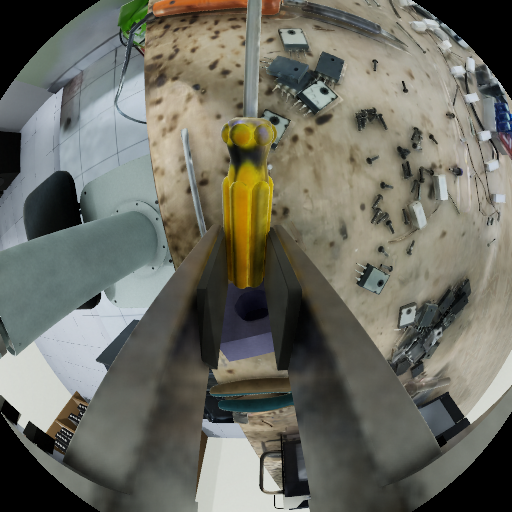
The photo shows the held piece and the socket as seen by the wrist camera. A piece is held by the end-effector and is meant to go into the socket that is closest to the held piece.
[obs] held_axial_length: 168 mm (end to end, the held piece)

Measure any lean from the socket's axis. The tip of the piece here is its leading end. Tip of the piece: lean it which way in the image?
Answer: Right
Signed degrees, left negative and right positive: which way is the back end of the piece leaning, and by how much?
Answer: +13°
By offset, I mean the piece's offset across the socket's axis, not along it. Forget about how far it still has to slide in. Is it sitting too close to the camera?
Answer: No
